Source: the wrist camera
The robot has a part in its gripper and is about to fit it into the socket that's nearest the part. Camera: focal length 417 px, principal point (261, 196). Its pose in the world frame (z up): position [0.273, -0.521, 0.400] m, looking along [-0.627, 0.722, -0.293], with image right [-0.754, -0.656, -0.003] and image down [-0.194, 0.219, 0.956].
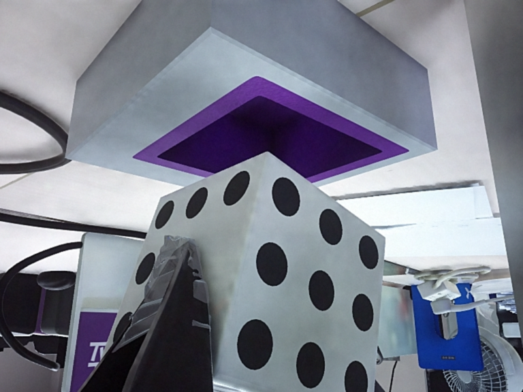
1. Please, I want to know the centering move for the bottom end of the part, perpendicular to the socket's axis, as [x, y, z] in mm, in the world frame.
[-3.0, 4.3, 0.0]
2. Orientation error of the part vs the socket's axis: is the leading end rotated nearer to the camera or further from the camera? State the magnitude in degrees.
11 degrees further
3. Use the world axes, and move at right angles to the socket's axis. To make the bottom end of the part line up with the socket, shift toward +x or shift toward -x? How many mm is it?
3 mm -x
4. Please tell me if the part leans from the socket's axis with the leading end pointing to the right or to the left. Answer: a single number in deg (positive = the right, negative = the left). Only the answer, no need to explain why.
12
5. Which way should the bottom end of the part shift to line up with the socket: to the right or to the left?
Left
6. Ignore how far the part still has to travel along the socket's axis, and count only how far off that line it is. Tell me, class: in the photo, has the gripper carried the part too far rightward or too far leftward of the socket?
It has carried it too far rightward.
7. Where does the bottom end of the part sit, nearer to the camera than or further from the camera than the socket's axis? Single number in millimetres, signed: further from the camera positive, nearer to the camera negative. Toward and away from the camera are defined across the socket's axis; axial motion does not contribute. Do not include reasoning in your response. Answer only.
-5
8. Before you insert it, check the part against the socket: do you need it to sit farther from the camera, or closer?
Farther
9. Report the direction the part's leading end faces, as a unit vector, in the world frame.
[-0.28, 0.01, -0.96]
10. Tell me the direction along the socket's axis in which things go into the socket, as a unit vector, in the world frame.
[0.00, 0.00, -1.00]
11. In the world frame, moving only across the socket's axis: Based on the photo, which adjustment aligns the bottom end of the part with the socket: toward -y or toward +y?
+y
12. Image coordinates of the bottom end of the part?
(269, 215)
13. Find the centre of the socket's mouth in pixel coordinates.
(267, 154)
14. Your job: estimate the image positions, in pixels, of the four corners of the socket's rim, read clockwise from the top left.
(155, 157), (259, 94), (384, 151), (272, 189)
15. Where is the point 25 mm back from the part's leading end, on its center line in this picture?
(254, 285)
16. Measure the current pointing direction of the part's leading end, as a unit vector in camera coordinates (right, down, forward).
[0.21, -0.86, 0.46]
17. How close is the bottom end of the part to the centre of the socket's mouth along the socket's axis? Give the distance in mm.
25 mm
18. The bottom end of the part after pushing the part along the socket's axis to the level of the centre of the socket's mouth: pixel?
(269, 148)
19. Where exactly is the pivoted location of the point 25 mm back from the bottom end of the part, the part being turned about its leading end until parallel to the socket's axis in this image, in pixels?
(269, 289)
